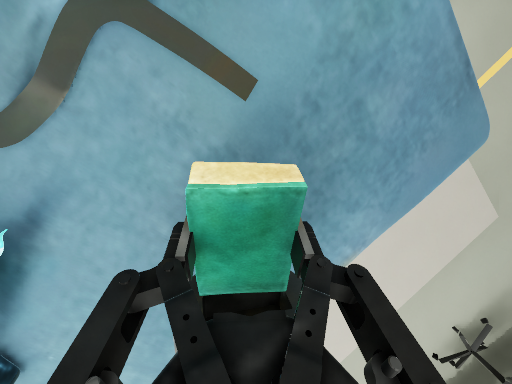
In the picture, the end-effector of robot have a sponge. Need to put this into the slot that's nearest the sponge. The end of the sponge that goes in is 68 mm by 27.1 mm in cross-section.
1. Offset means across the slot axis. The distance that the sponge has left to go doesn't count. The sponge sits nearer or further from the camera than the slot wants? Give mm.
Further, 8.6 mm.
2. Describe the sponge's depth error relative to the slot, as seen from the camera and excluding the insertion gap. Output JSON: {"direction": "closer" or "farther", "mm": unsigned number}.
{"direction": "farther", "mm": 8.6}
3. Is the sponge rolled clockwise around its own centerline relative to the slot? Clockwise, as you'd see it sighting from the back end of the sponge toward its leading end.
Yes
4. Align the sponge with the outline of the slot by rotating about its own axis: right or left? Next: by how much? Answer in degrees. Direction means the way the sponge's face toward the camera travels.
8.6° right
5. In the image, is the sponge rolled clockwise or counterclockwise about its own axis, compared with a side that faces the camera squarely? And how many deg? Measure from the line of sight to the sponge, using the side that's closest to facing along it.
3.6° counterclockwise
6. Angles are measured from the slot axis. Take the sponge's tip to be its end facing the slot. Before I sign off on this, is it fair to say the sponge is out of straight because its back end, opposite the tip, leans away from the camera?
No
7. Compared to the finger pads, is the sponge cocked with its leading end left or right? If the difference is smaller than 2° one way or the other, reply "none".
none
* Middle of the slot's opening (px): [246, 301]
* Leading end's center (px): [242, 279]
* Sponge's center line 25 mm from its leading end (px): [243, 259]
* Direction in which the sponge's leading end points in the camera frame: [-0.05, 0.82, 0.57]
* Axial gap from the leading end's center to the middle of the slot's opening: 14.6 mm
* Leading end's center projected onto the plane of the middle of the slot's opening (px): [242, 293]
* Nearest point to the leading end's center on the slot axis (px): [246, 287]
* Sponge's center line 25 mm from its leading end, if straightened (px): [243, 254]
